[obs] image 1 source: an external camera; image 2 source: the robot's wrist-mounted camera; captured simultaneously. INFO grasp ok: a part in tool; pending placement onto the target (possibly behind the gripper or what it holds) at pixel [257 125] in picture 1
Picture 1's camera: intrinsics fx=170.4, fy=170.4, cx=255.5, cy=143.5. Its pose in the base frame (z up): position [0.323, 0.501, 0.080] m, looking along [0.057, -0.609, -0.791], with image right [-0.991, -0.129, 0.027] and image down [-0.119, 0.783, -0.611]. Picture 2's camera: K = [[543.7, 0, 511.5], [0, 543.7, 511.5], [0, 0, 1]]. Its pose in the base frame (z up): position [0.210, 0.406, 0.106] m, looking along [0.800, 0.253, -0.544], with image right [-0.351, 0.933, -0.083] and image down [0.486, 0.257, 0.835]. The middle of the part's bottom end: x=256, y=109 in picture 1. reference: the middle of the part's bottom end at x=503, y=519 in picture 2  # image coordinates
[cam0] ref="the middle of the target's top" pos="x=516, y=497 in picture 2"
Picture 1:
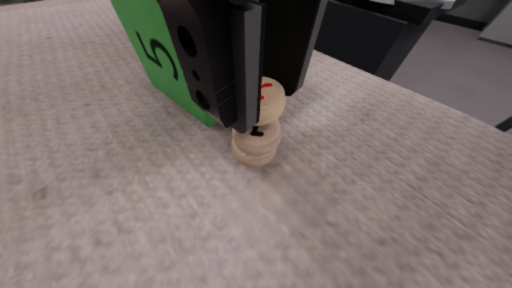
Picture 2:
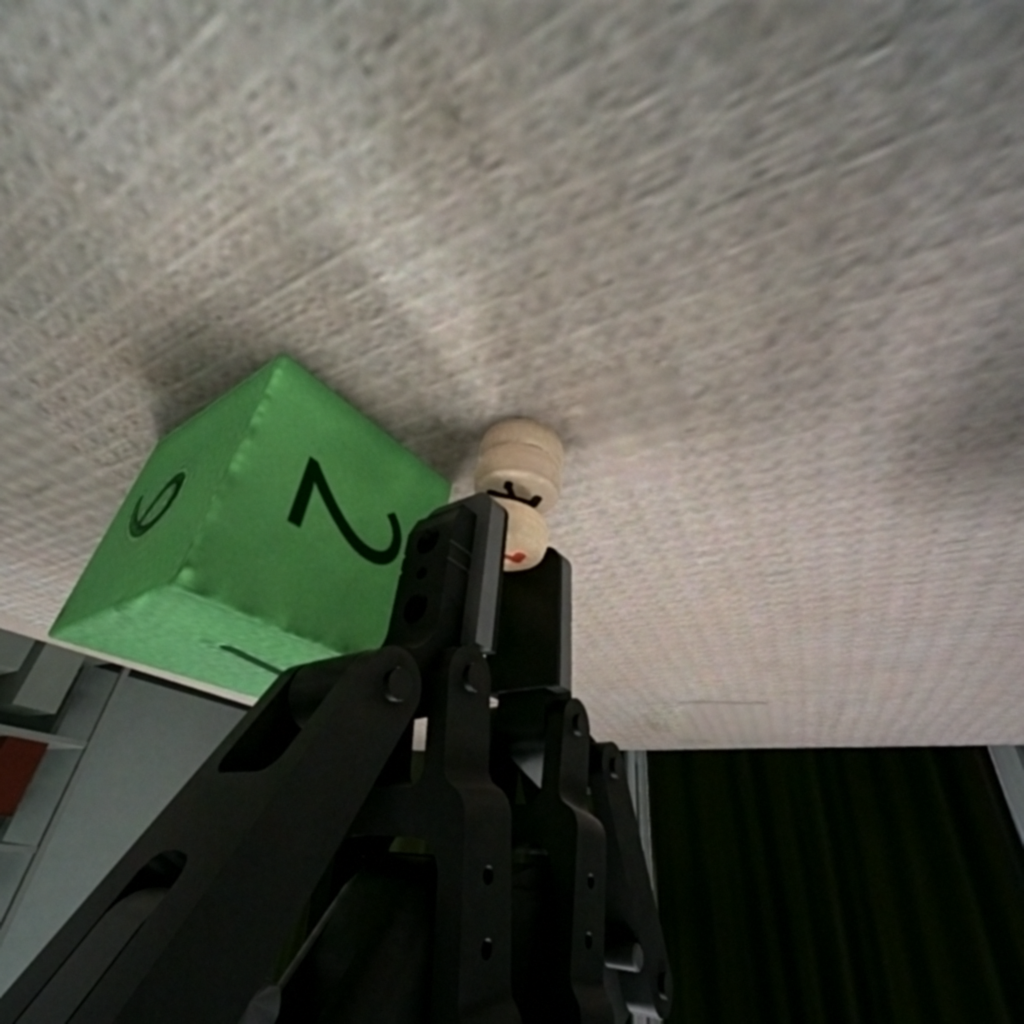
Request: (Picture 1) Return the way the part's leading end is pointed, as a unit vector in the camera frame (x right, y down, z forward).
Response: [0.03, 0.64, 0.77]
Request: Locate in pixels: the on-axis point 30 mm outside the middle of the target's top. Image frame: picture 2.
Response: x=506, y=597
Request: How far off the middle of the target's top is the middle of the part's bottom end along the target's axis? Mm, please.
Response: 7.5 mm
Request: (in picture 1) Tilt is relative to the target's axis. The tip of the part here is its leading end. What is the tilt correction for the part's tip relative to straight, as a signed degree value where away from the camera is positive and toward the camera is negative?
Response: +2°
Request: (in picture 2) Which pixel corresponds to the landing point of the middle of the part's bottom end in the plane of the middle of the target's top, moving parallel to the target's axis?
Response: x=506, y=496
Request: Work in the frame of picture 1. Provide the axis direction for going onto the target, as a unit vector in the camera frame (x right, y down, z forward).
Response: [-0.03, 0.61, 0.79]
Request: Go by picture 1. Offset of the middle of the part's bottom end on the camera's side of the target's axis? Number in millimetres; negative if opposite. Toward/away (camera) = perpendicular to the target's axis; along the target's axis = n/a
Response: -2.7
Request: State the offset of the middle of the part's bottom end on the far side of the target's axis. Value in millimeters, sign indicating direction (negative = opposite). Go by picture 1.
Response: 2.7
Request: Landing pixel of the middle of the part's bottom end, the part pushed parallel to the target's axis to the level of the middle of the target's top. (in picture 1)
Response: x=256, y=121
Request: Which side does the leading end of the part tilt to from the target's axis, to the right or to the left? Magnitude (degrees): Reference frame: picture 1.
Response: 3° right
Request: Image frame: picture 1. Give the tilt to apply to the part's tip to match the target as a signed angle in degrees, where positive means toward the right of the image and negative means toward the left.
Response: -3°
